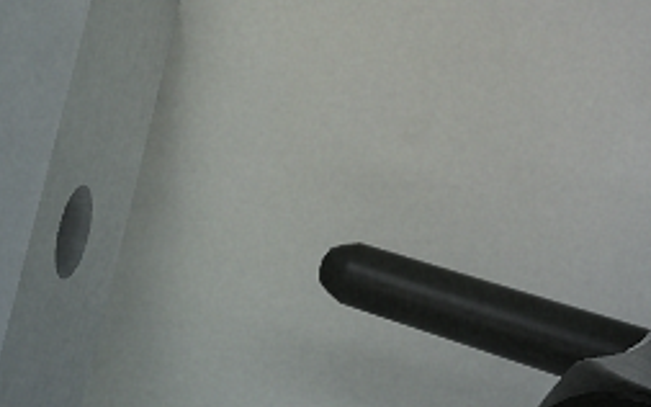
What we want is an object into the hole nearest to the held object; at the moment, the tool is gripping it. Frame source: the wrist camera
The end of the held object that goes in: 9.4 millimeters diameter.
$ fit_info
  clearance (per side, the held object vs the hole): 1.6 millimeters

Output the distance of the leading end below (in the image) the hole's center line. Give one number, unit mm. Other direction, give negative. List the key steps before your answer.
Leading end at (321, 263), hole at (74, 231)
Gap along the axis ≈ 33.0 mm
Pushed straight in, it lands at (76, 219)
Its miss has a component of 12.4 px up in the image
Scale that way ≈ 7.73 px/mm
Offset = 12.4 / 7.73 = 1.6 mm
Answer: -1.6
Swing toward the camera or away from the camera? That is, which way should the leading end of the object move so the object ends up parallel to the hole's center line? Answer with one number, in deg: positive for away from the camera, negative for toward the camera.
+5
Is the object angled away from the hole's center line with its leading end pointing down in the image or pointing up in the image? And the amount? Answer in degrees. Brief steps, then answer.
Leading end at (321, 263)
30 mm back along its center line: (540, 333)
If it were straight, that would be at (547, 304)
The difference has a component of 29.7 px down in the image
At about 7.84 px/mm, that's 29.7 / 7.84 = 3.8 mm
Its tail end leans asin(3.8 / 30) = 7° that way, so its leading end points up in the image
Answer: Up, 7 degrees
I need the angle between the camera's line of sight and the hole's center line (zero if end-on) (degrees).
72 degrees
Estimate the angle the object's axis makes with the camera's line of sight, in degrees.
86 degrees
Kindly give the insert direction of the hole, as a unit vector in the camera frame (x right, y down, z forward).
[-0.98, -0.17, 0.06]
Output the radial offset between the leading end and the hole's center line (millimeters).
1.6 mm
